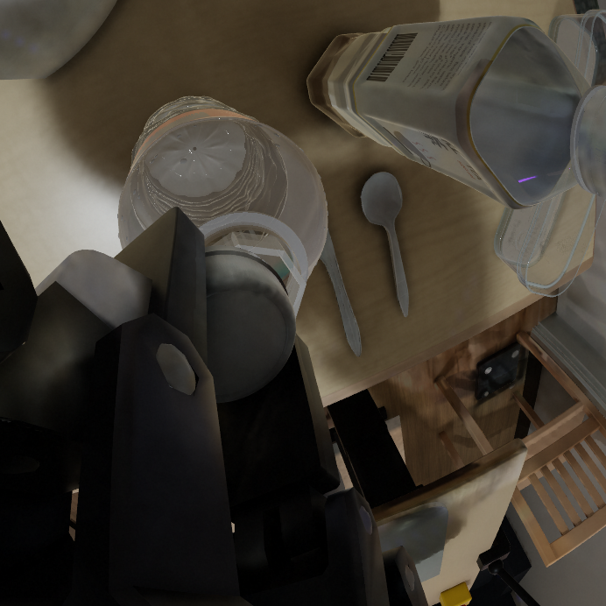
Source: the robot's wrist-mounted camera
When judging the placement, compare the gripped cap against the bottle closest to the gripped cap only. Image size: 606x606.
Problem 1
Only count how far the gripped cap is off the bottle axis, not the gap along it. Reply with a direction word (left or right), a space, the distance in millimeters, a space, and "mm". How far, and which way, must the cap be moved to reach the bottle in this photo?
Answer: right 8 mm

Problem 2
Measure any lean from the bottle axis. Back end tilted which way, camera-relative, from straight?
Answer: Toward the camera.

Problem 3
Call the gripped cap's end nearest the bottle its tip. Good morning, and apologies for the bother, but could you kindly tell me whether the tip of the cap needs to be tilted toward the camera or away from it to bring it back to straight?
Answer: Toward

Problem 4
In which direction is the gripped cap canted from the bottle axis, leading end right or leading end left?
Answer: Left
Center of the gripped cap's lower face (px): [212, 317]
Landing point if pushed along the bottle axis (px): [210, 304]
